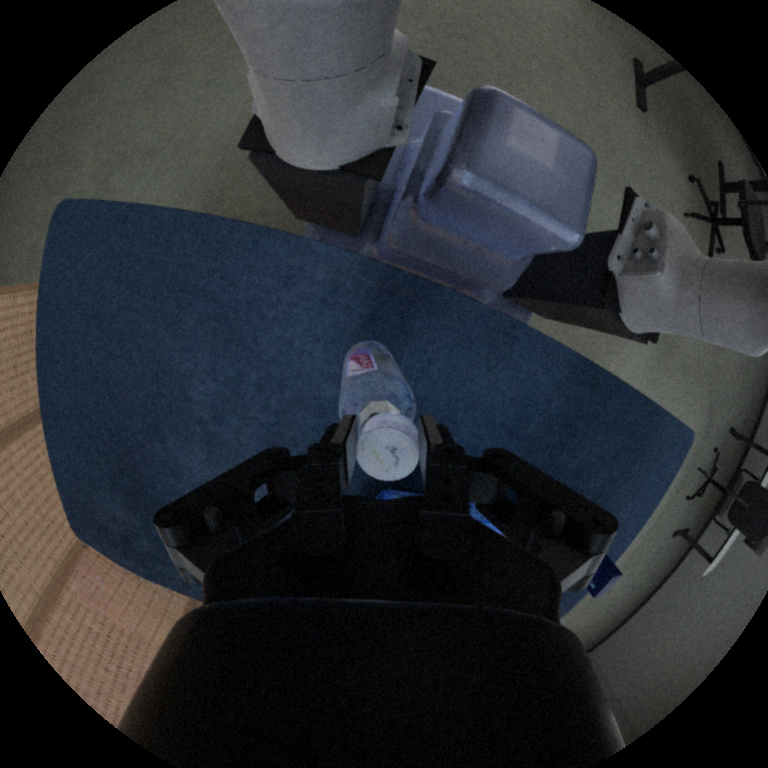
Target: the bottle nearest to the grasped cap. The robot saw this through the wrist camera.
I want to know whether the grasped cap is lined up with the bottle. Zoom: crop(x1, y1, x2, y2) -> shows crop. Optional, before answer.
crop(340, 370, 440, 470)
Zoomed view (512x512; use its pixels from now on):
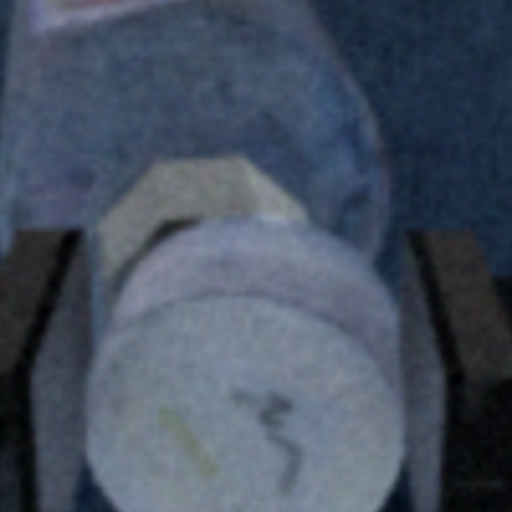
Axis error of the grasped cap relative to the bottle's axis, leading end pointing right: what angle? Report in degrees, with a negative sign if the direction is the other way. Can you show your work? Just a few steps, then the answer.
Leading end at (259, 344)
20 mm back along its center line: (241, 433)
If it were straight, that would be at (283, 435)
The difference has a component of 40.4 px left
At about 9.9 px/mm, that's 40.4 / 9.9 = 4.1 mm
Its rear end leans asin(4.1 / 20) = 12° that way, so its leading end points right
So: 12
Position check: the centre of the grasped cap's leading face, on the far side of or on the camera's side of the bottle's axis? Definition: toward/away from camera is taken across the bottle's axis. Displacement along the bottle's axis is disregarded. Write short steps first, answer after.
Leading end at (259, 344), bottle at (215, 318)
Gap along the axis ≈ 5.5 mm
Pushed straight on, it lands at (253, 322)
Its miss has a component of 12.3 px away from the camera
Scale that way ≈ 7.62 px/mm
Offset = 12.3 / 7.62 = 1.6 mm
So: Far side
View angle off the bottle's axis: 28°
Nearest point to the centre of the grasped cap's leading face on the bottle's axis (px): (219, 340)
